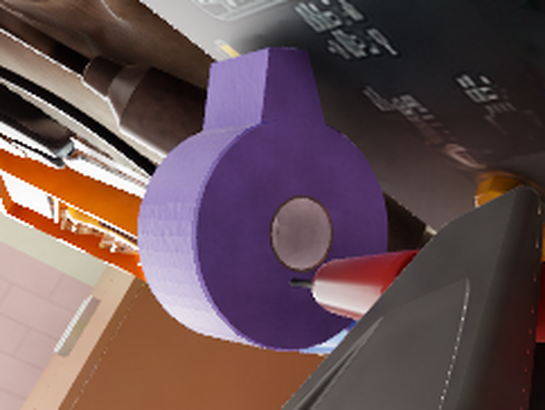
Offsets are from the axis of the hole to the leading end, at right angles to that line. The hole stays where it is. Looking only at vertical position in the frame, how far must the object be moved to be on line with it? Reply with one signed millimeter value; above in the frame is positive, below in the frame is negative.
+8 mm
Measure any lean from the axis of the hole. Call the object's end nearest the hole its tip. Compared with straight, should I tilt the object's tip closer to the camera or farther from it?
Closer to the camera.
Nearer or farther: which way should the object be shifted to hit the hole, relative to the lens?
Farther
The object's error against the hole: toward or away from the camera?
Toward
